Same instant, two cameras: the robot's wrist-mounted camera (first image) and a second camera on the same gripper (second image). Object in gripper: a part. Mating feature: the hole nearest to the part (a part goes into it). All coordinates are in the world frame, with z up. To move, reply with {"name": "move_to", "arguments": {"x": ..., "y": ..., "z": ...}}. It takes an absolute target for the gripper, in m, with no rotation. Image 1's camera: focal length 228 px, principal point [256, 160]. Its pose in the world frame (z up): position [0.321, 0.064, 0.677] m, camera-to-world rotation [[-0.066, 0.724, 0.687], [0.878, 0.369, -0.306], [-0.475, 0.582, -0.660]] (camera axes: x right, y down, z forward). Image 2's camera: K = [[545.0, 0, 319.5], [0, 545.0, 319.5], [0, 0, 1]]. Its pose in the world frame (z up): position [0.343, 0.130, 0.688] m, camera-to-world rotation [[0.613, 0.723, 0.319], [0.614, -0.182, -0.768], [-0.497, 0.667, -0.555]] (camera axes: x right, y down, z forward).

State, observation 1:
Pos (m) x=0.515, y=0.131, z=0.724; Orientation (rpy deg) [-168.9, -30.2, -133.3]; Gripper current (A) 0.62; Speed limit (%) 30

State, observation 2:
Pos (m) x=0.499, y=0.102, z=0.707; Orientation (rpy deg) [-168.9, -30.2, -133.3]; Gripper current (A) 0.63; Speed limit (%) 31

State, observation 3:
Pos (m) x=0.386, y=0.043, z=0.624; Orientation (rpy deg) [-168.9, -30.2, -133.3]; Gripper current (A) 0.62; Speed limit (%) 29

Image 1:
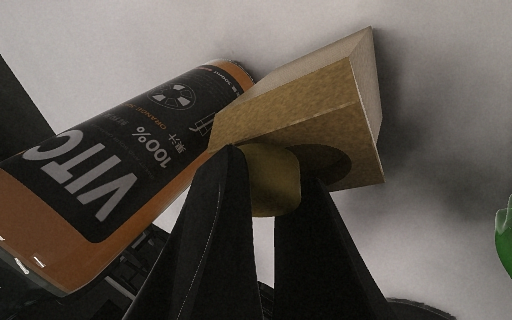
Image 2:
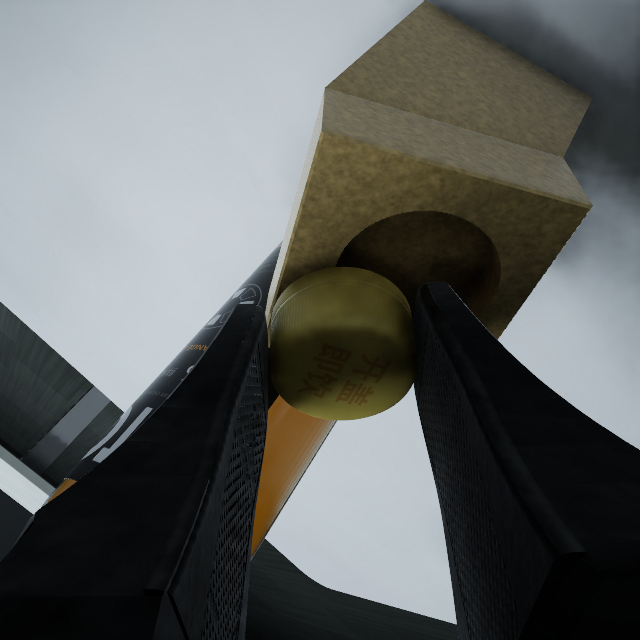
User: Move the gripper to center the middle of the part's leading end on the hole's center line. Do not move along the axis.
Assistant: {"name": "move_to", "arguments": {"x": 0.387, "y": 0.060, "z": 0.616}}
